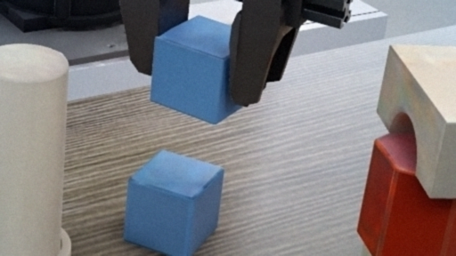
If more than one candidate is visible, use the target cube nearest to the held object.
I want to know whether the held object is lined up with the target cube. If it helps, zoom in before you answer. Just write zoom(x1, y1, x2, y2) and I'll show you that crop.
zoom(80, 0, 330, 250)
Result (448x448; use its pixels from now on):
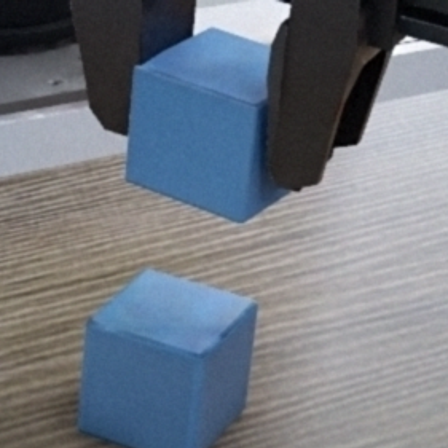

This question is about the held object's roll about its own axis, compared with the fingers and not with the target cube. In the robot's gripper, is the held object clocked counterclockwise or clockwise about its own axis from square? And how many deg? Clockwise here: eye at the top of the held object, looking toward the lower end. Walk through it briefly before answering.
Across its lower end, its midline runs from (162, 158) to (278, 202)
Square in the fingers, that would run from (158, 161) to (282, 199)
So it's rolled about 7° clockwise
Answer: clockwise, 7 deg

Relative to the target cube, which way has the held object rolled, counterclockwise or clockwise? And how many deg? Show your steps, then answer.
Across its lower end, its midline runs from (162, 158) to (278, 202)
Matched to the target cube, that would run from (157, 162) to (283, 198)
So it's rolled about 8° clockwise
Answer: clockwise, 8 deg

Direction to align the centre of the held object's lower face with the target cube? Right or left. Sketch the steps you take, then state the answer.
Lower end at (219, 180), target cube at (173, 310)
Gap along the axis ≈ 34.2 mm
Pushed straight on, it lands at (204, 319)
Its miss has a component of 31.4 px right
Scale that way ≈ 4.53 px/mm
Offset = 31.4 / 4.53 = 6.9 mm
Answer: left

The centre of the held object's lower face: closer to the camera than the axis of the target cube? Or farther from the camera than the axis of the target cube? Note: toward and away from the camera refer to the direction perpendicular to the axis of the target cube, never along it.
closer

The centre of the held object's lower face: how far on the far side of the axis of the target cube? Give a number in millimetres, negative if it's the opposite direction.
-2.5

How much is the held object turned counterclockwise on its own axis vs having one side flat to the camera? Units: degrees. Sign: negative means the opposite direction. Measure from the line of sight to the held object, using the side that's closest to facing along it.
-30

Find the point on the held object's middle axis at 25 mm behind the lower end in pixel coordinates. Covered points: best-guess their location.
(231, 72)

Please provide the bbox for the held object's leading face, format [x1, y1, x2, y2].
[122, 136, 314, 227]

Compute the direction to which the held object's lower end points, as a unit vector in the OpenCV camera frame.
[-0.11, 0.88, 0.47]

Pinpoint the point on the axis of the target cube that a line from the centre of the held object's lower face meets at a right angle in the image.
(188, 171)
